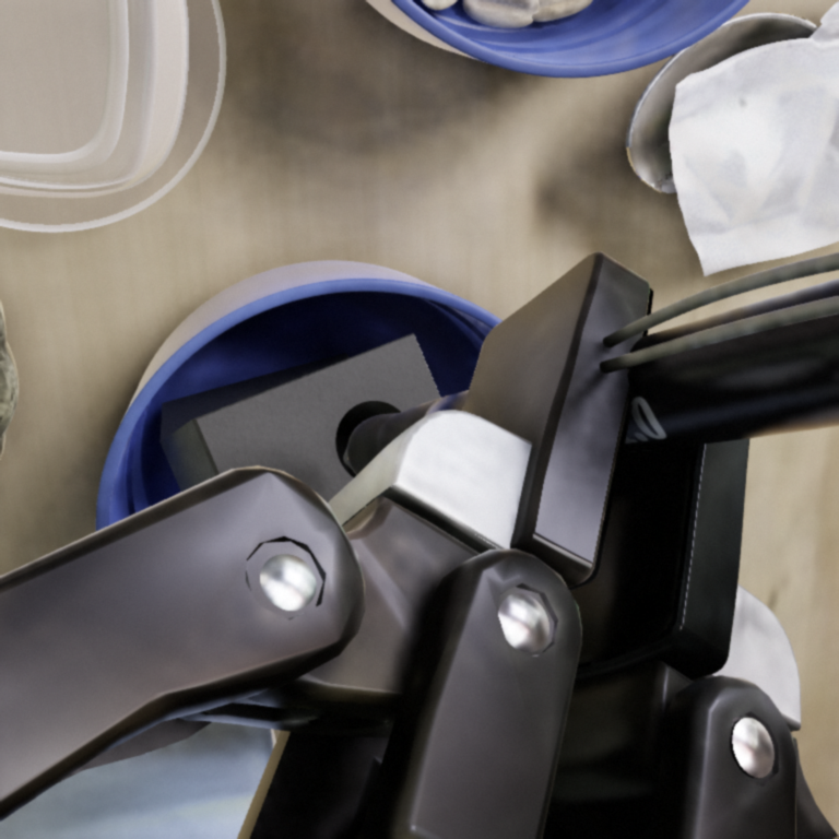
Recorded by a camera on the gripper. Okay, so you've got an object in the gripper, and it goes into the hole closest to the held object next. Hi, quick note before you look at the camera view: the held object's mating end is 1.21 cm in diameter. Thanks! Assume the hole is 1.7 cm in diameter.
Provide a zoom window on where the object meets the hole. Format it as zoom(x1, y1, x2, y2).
zoom(220, 320, 540, 640)
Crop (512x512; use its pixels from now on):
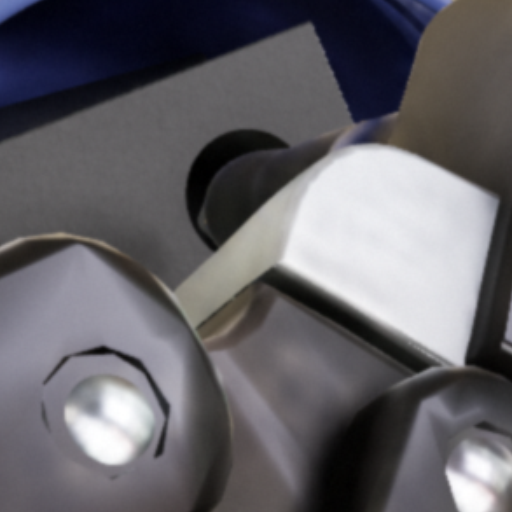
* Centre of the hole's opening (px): [250, 196]
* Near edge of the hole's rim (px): [189, 216]
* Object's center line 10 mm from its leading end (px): [239, 214]
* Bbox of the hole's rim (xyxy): [185, 129, 313, 265]
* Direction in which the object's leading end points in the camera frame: [-0.39, 0.11, 0.91]
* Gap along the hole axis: 10.5 mm
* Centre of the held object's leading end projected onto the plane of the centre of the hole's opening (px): [179, 229]
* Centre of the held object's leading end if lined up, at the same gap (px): [283, 186]
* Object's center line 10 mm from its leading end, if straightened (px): [239, 211]
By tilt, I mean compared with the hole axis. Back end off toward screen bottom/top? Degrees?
Toward screen bottom, 2°
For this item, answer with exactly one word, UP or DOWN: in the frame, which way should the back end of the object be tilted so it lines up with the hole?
UP
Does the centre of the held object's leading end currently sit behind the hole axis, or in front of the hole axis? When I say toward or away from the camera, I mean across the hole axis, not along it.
In front
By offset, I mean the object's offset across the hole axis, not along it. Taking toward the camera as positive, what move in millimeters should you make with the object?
-10.2 mm
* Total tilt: 2°
